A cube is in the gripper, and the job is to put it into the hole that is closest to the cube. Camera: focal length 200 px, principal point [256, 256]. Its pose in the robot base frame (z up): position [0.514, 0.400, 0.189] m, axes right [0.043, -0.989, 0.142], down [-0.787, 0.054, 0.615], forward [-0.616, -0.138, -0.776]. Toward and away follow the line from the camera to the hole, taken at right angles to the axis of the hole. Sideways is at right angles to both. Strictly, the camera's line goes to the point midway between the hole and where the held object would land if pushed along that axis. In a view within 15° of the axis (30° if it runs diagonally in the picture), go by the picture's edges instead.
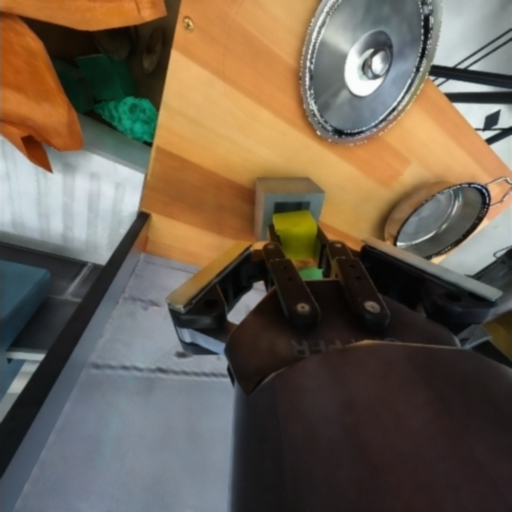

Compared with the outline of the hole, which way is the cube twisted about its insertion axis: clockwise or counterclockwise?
It's twisted counterclockwise.

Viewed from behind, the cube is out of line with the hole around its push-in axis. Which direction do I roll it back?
Clockwise

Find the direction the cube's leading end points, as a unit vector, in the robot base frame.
[-0.08, -0.14, -0.99]

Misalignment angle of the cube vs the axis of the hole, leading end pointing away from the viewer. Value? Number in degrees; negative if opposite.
+8

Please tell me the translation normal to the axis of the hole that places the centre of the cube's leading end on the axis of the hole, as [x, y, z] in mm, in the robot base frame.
[6.7, 0.6, 0.0]

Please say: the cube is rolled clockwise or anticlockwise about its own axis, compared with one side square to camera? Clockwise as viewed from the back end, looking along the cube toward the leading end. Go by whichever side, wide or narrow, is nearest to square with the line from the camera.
clockwise

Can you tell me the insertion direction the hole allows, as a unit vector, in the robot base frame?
[0.00, 0.00, -1.00]

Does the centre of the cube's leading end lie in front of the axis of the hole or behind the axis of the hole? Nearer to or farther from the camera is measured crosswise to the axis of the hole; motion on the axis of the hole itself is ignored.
behind

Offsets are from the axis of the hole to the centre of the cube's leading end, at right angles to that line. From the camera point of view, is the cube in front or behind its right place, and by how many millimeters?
Behind, 5.9 mm

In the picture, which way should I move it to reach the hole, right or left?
right

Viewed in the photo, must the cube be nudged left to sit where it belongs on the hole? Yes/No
No

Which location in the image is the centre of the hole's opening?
[290, 218]

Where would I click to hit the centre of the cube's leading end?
[290, 227]

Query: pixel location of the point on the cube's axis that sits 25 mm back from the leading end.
[295, 241]

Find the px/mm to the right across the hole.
1.2

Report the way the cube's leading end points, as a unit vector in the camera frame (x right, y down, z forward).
[-0.01, -0.55, 0.84]

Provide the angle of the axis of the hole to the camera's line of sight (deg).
33°

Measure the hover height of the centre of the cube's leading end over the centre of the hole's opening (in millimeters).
3.7 mm

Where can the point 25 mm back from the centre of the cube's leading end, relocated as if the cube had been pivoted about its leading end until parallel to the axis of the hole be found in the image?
[299, 244]

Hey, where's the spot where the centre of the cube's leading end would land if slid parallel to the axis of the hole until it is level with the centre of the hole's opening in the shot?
[289, 225]
